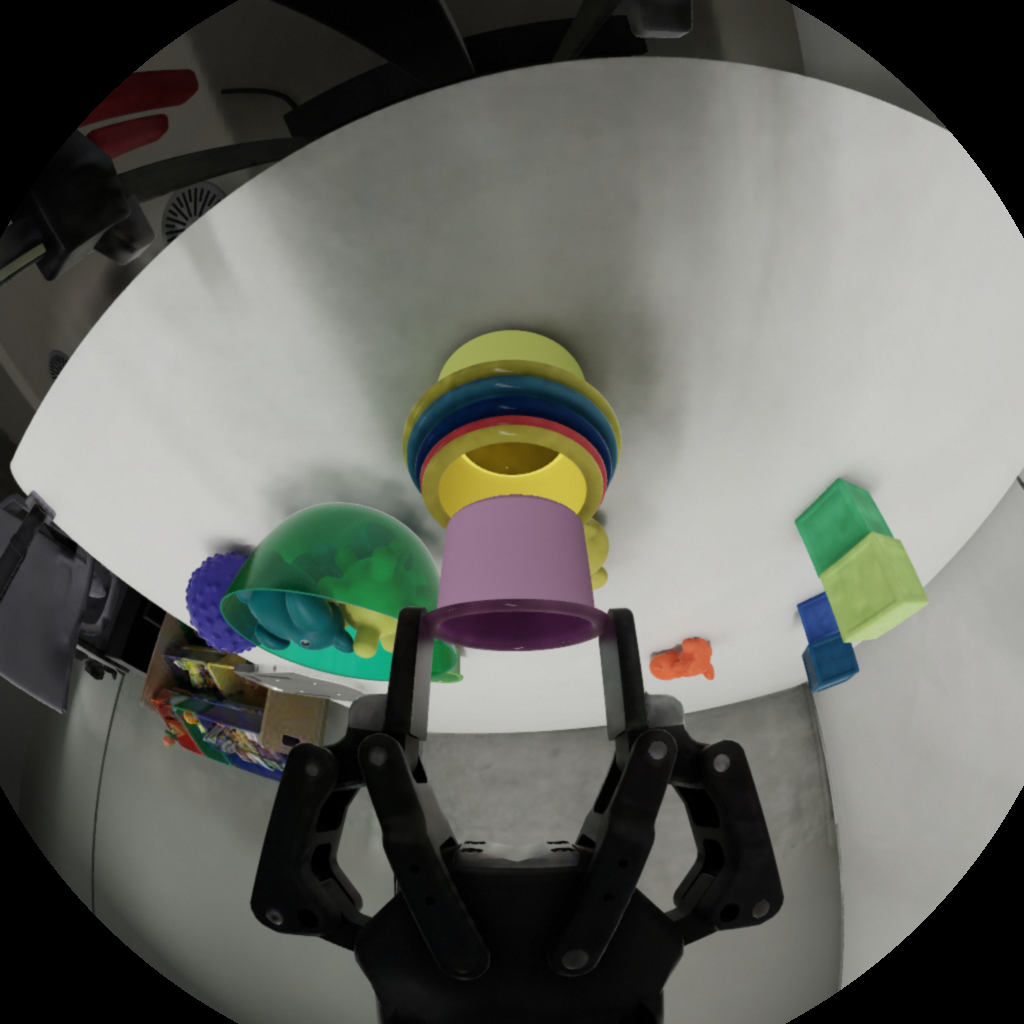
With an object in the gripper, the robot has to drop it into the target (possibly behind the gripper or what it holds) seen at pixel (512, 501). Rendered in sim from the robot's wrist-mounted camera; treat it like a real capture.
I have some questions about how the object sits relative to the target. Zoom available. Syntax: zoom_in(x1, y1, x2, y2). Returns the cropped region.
zoom_in(400, 380, 700, 680)
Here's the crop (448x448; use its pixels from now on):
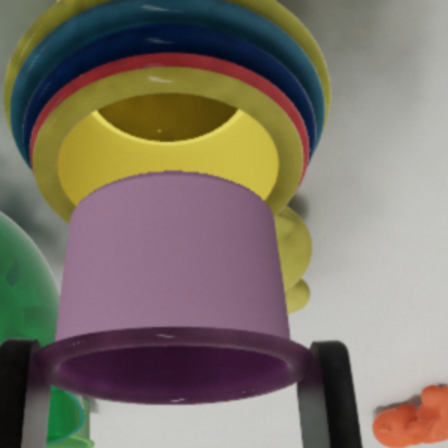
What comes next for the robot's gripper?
Swing the object's tail end 8.1 deg towards the camera, pivoting on its leading end. Move the object 4.3 mm towards the camera. Then guide it straight in.
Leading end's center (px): [172, 220]
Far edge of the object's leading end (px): [172, 261]
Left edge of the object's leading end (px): [75, 220]
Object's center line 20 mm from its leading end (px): [172, 299]
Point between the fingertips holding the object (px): [172, 342]
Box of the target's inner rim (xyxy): [54, 94, 281, 245]
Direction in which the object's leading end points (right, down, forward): [0.00, -0.86, 0.51]
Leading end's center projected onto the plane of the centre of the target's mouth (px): [171, 192]
